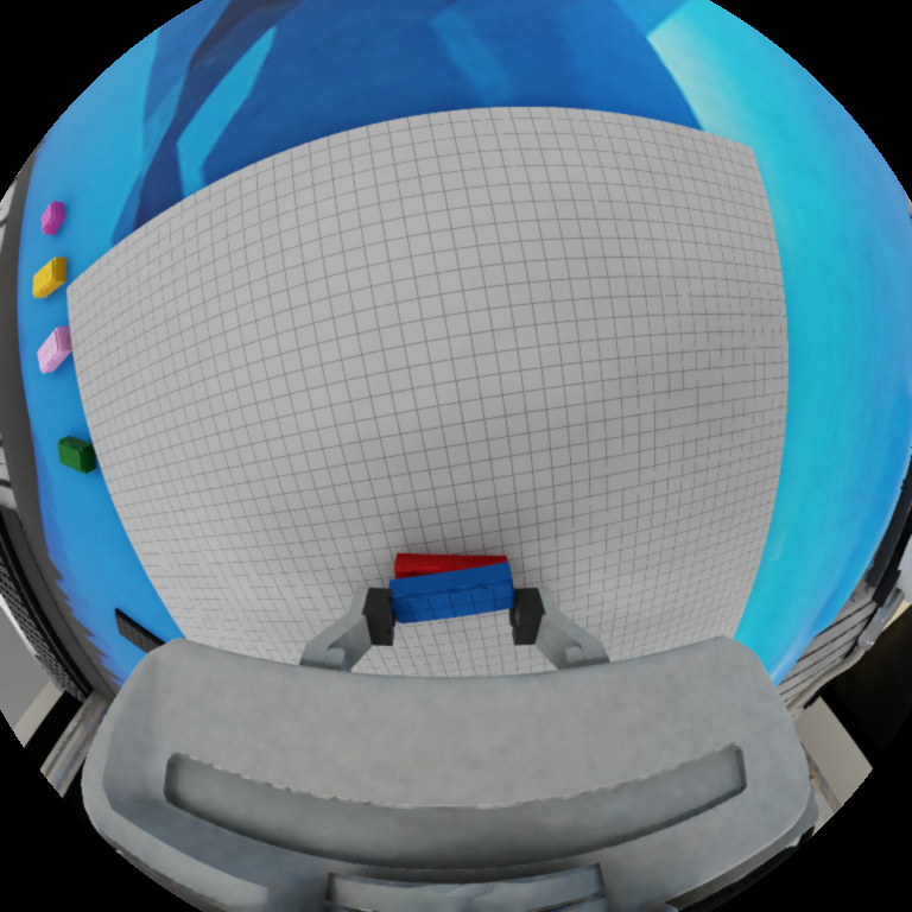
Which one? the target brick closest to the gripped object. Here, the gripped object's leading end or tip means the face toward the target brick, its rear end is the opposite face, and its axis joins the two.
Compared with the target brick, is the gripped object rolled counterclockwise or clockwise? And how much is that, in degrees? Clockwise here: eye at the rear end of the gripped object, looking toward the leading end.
13 deg counterclockwise
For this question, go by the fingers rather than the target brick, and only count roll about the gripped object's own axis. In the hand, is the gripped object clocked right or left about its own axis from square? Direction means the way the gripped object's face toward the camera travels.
Left
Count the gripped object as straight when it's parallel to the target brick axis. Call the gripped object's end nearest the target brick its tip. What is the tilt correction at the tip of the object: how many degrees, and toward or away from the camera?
4° away from the camera
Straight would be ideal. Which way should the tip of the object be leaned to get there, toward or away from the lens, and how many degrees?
Away from the lens, 4°
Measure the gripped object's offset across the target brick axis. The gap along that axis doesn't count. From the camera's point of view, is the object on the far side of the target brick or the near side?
The near side
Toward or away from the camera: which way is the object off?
Toward the camera
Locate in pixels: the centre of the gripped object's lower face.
(451, 586)
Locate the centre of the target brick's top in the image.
(451, 585)
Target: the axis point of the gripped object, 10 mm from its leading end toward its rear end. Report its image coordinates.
(452, 603)
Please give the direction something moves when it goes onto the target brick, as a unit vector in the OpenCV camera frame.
[-0.03, -0.31, 0.95]
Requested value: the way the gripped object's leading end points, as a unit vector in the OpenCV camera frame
[-0.03, -0.38, 0.92]
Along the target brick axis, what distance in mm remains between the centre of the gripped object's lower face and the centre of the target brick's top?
3.9 mm
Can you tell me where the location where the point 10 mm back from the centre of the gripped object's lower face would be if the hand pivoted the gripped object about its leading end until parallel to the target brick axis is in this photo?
(452, 602)
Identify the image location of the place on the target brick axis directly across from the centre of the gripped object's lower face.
(451, 591)
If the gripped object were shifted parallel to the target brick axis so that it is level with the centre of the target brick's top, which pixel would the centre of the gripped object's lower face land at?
(451, 580)
